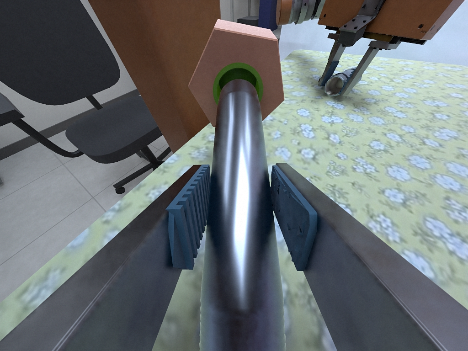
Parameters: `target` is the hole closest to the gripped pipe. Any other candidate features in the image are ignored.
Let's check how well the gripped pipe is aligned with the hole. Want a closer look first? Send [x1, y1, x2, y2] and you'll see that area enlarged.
[130, 10, 370, 250]
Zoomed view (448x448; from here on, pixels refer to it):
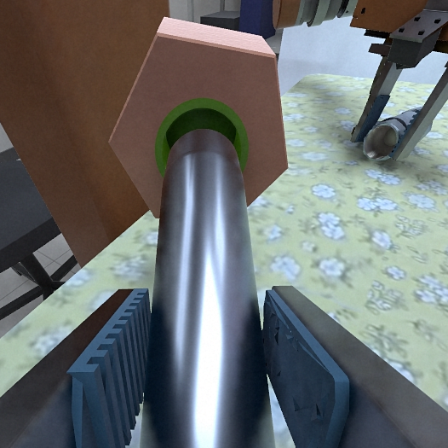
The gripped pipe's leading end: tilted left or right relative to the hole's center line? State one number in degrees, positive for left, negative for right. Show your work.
Leading end at (202, 163)
50 mm back along its center line: (203, 257)
If it were straight, that would be at (205, 240)
The difference has a component of 1.6 px left
At about 3.04 px/mm, that's 1.6 / 3.04 = 0.5 mm
Its tail end leans asin(0.5 / 50) = 1° that way, so its leading end points right
Answer: -1
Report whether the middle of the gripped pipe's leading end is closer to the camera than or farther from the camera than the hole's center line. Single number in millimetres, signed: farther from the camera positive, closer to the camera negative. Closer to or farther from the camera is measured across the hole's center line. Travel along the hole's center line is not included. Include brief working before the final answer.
Leading end at (202, 163), hole at (201, 156)
Gap along the axis ≈ 11.3 mm
Pushed straight in, it lands at (202, 151)
Its miss has a component of 4.4 px closer to the camera
Scale that way ≈ 2.34 px/mm
Offset = 4.4 / 2.34 = 1.9 mm
Answer: -1.9
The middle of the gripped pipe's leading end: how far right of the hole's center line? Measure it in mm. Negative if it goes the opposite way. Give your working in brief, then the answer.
Leading end at (202, 163), hole at (201, 156)
Gap along the axis ≈ 11.3 mm
Pushed straight in, it lands at (202, 151)
Its miss has a component of 0.8 px right
Scale that way ≈ 2.18 px/mm
Offset = 0.8 / 2.18 = 0.4 mm
Answer: 0.4
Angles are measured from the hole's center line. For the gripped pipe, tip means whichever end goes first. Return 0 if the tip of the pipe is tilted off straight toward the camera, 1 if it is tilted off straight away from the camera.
0
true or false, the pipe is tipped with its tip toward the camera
true
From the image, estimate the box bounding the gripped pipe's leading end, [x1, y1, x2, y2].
[168, 126, 237, 192]
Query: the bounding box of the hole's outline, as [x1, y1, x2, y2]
[161, 107, 241, 193]
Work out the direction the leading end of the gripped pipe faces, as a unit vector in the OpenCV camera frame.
[0.00, -0.90, 0.44]
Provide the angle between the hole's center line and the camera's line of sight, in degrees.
24°
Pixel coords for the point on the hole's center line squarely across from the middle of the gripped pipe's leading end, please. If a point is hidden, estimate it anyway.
(201, 168)
